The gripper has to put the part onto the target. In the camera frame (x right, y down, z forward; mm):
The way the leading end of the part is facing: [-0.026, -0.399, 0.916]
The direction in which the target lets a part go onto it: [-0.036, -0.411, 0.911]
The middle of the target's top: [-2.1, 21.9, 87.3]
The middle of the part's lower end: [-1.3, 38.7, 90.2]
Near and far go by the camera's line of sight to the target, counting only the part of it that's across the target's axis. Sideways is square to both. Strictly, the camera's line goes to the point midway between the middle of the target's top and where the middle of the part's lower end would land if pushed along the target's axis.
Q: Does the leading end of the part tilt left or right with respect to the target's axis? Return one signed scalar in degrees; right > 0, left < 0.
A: 0.6
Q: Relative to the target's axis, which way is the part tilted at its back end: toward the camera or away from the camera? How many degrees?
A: toward, 0.7 degrees
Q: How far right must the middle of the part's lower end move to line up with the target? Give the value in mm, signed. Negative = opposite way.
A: -0.5
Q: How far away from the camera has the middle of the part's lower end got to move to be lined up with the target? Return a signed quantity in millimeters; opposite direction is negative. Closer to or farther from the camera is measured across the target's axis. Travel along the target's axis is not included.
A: -16.5
